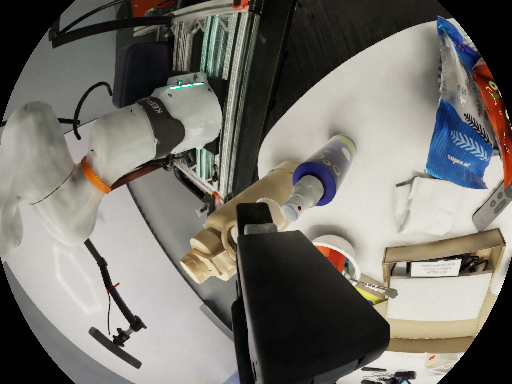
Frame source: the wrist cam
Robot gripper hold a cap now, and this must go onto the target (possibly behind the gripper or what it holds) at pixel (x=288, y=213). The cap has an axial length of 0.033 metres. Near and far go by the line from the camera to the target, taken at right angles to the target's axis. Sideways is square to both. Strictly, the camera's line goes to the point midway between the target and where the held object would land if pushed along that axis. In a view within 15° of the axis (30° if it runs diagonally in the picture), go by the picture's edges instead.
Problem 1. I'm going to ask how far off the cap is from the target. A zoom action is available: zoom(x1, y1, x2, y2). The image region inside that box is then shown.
zoom(230, 150, 330, 250)
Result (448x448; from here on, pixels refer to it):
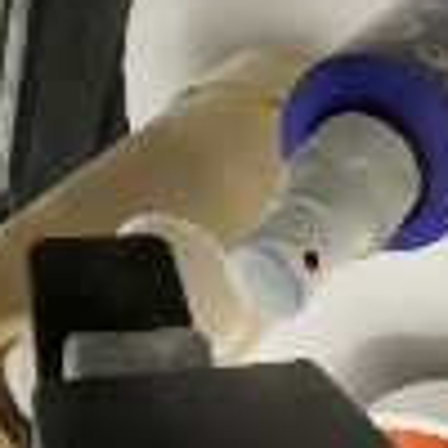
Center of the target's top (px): (264, 283)
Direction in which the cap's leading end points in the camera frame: [0.60, -0.47, 0.65]
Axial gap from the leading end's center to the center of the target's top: 16.9 mm
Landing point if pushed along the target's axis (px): (232, 233)

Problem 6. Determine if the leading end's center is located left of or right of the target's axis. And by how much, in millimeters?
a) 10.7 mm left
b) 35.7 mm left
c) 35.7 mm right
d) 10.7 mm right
a

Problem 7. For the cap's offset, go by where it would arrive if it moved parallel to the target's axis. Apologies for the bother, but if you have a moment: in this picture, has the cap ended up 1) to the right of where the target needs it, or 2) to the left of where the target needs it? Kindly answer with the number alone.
2

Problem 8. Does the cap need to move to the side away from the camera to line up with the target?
Yes

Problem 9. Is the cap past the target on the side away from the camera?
No
